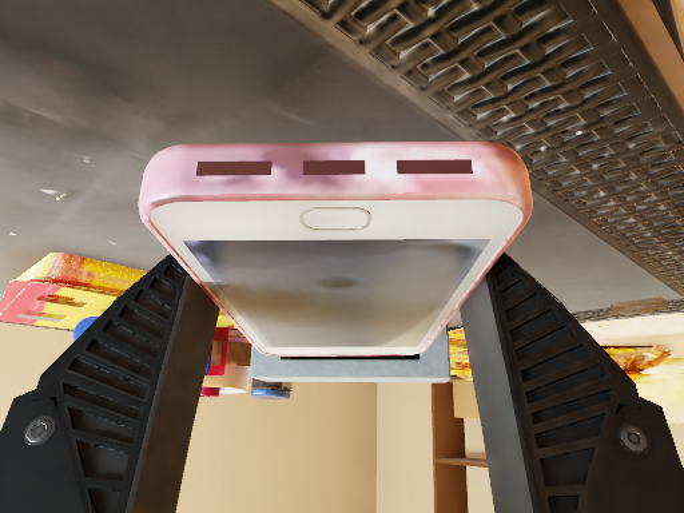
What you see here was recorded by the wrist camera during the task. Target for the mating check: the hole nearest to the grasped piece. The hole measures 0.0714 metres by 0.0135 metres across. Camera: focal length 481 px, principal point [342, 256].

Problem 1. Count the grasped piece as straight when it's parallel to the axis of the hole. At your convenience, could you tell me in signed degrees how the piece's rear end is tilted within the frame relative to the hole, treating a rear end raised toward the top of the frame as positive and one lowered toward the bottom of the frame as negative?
+3.2°
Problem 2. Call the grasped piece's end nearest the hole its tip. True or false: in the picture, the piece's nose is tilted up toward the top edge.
False
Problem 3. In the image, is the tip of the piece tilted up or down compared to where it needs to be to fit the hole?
down
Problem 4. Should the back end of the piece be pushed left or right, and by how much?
Left, 6.6°
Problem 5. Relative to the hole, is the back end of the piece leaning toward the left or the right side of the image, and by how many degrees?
Toward the right side, 6.6 degrees
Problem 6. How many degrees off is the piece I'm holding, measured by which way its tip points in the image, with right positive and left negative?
-6.6°
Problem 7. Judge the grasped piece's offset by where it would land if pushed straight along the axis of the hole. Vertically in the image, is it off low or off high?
Low
